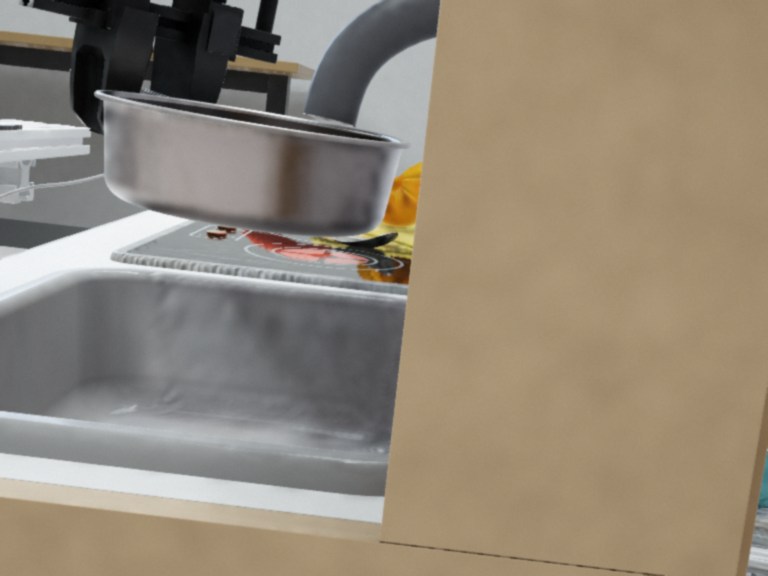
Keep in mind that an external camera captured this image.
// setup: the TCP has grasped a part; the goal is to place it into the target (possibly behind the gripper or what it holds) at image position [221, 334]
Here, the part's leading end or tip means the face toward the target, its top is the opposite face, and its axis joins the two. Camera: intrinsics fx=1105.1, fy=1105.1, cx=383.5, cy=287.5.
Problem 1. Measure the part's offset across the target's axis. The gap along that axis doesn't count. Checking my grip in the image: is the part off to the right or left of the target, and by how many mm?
Right, 4 mm
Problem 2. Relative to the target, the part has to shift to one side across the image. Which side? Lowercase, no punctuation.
left
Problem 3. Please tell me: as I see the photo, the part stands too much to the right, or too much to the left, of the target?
Too much to the right
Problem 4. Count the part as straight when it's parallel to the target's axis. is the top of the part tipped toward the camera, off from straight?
yes
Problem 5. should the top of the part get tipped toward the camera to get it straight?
no
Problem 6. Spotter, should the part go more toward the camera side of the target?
No
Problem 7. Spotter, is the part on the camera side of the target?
Yes
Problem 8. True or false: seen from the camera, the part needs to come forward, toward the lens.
False
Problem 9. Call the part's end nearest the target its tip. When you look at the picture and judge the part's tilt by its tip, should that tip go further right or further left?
The tip should go further right.
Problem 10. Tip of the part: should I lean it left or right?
Right.
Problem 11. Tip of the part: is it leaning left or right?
Left.
